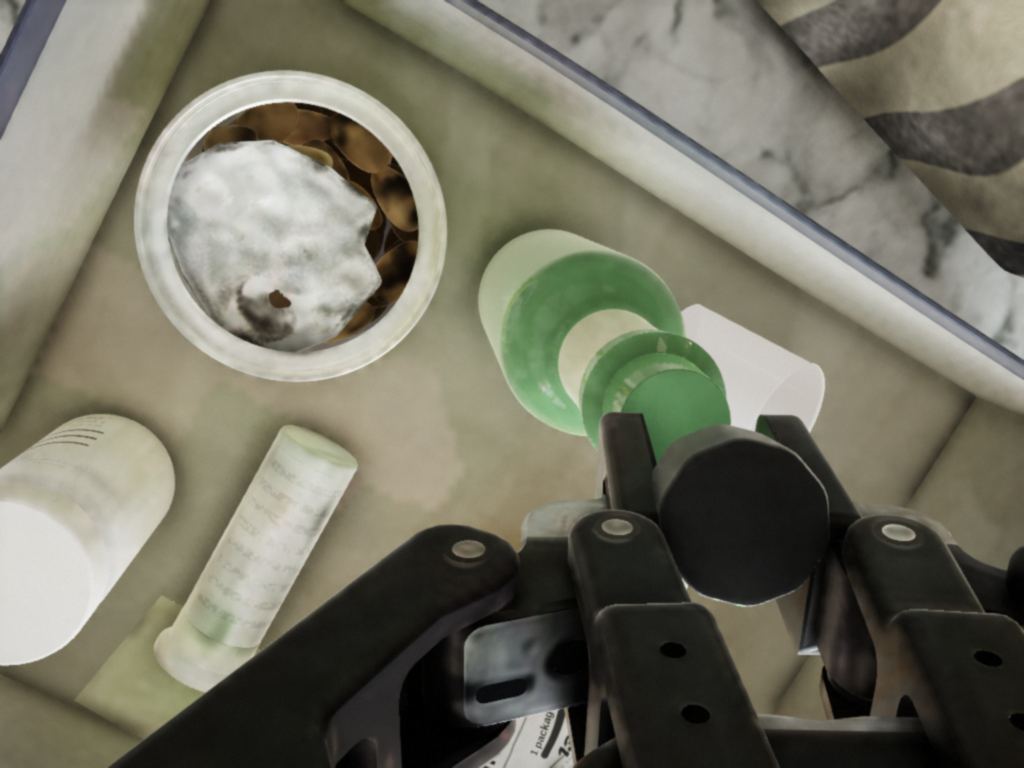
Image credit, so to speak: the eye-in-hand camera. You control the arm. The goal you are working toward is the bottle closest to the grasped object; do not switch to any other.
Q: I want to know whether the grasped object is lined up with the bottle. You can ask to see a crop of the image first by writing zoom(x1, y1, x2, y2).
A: zoom(440, 270, 810, 640)
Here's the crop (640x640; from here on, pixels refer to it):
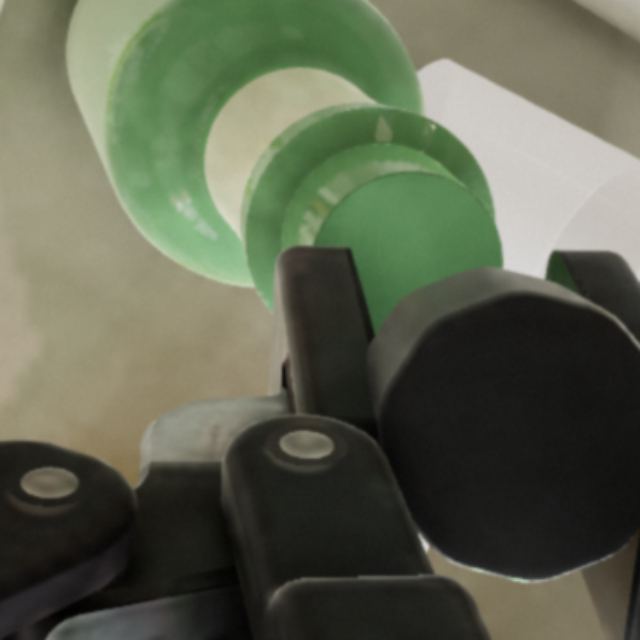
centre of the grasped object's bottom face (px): [489, 399]

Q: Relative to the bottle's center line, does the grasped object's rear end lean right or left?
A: left
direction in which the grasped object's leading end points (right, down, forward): [0.02, -0.10, 0.99]

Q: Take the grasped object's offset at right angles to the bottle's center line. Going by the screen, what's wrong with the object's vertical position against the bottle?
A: It's low

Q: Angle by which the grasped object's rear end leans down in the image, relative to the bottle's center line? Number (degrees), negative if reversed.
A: -6

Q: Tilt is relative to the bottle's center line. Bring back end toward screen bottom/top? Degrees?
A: Toward screen bottom, 6°
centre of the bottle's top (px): [407, 268]
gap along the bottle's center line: 30.7 mm
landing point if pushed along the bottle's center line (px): [398, 301]
